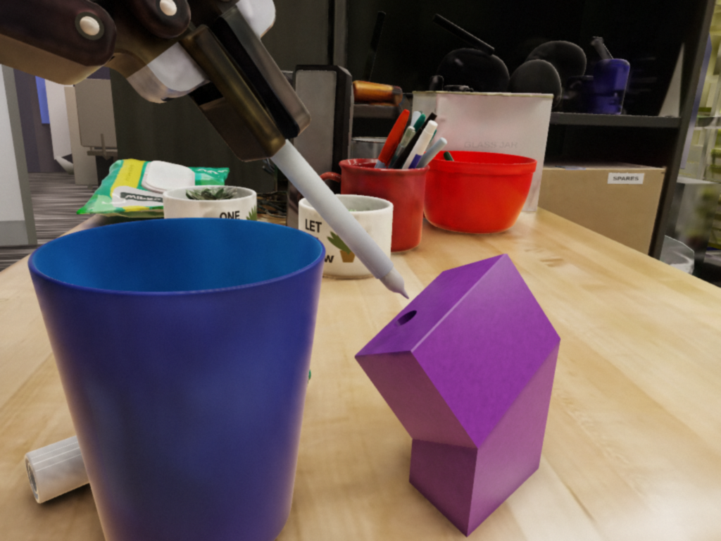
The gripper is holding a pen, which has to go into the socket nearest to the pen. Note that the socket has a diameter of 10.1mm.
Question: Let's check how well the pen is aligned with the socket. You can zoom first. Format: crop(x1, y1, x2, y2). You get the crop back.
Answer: crop(340, 240, 460, 360)
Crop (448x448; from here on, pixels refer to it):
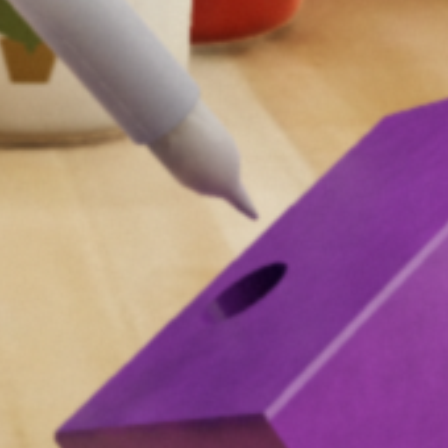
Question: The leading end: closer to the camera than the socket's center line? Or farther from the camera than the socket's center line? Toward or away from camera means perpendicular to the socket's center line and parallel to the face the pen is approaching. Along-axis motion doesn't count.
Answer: closer
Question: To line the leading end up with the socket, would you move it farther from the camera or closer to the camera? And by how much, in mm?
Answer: farther, 4.9 mm
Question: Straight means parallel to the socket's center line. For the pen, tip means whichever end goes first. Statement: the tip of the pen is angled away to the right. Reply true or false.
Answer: true
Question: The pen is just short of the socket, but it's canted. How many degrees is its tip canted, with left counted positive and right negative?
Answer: -6.3°
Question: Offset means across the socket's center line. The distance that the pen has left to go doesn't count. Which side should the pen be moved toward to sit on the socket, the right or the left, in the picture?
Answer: left
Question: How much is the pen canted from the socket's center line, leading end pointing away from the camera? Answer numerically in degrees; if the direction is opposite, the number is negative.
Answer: 10.4
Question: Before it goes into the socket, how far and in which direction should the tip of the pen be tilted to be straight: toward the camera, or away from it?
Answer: 10.4° toward the camera
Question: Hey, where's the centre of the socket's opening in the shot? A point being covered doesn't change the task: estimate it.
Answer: (243, 293)
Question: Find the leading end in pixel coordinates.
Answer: (255, 218)
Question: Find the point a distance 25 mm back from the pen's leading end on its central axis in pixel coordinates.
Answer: (92, 29)
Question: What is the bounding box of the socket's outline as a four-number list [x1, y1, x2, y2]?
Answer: [200, 262, 287, 324]
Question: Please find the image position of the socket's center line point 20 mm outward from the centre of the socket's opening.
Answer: (130, 127)
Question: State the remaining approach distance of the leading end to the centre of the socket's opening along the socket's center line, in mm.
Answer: 6.9 mm
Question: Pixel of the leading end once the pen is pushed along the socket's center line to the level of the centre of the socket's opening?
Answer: (295, 276)
